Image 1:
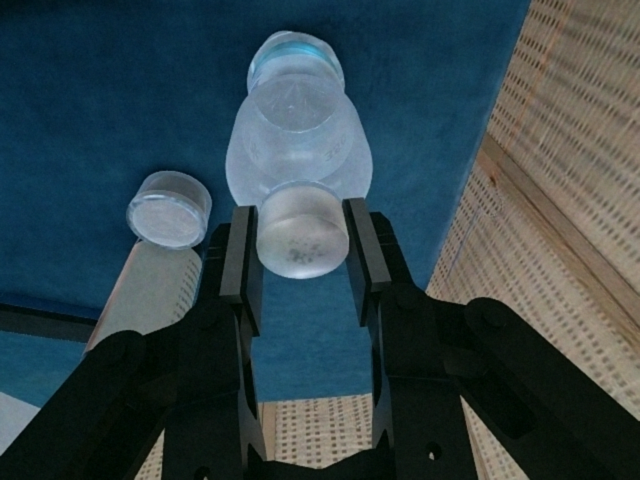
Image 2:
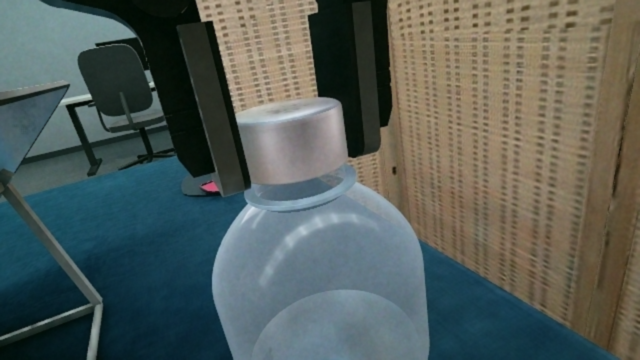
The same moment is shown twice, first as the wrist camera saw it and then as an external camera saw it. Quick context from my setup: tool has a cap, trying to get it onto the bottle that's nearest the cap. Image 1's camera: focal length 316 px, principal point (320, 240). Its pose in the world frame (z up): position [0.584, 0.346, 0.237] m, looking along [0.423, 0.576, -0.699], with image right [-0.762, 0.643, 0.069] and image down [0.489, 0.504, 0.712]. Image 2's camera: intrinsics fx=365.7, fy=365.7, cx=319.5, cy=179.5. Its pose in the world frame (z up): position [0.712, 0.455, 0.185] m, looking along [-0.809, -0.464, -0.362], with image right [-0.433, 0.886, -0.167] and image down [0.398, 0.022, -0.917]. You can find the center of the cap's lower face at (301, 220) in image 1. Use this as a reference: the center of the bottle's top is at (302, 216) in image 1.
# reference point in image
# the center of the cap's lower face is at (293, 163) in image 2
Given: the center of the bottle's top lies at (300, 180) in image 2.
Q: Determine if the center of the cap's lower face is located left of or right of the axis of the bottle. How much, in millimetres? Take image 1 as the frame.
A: Left, 0.3 mm
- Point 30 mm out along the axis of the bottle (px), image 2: (277, 67)
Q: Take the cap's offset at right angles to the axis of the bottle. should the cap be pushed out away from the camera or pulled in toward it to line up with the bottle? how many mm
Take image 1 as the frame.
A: pushed out away from the camera, 2.0 mm
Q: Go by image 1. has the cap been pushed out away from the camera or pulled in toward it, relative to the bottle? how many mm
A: pulled in toward the camera, 2.0 mm
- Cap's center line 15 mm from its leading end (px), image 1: (303, 251)
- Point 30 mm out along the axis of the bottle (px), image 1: (305, 281)
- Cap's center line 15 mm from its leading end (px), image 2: (283, 108)
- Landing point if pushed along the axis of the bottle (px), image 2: (296, 178)
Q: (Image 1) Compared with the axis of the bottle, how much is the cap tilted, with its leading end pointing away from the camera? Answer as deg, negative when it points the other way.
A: -1
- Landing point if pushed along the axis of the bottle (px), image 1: (301, 211)
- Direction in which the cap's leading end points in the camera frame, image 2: [0.15, 0.92, 0.36]
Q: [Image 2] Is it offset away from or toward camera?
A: Away
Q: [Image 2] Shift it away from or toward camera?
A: Toward
